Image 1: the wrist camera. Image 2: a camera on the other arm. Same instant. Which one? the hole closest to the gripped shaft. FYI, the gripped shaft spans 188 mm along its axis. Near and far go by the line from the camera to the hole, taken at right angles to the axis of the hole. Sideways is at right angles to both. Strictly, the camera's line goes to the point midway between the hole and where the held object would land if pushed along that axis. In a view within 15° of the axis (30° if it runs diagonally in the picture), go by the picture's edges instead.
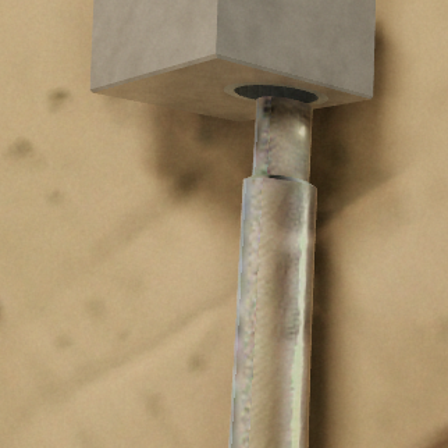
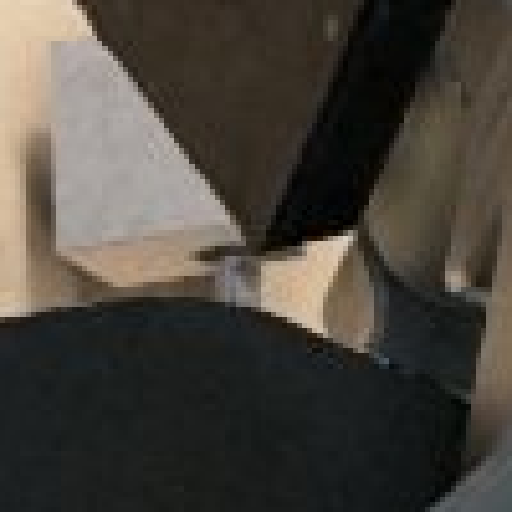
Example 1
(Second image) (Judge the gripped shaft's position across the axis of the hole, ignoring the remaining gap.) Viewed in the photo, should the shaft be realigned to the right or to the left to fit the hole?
Left
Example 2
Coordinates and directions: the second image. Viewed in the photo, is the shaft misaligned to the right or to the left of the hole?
Right
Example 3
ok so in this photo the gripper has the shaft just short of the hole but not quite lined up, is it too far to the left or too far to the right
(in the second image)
too far to the right
